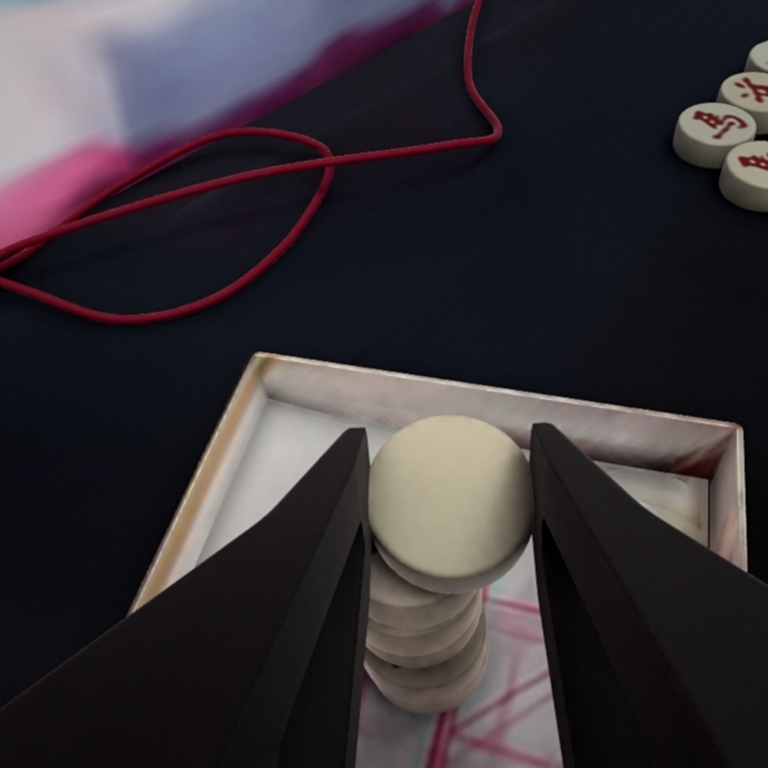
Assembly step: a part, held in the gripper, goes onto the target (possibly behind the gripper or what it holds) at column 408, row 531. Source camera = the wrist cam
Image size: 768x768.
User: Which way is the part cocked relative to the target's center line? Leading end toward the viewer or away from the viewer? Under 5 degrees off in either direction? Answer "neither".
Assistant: Away
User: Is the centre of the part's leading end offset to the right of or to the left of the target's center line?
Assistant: Right
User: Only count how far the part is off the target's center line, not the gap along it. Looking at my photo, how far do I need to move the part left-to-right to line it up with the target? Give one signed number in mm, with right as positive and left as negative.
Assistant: -7.2 mm
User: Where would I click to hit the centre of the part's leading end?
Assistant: [450, 514]
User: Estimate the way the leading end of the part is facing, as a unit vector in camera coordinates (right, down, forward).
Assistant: [0.08, 0.48, 0.87]
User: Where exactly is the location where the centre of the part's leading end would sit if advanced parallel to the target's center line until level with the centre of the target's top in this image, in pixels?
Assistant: [450, 531]
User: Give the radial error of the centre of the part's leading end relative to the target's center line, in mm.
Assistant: 7.2
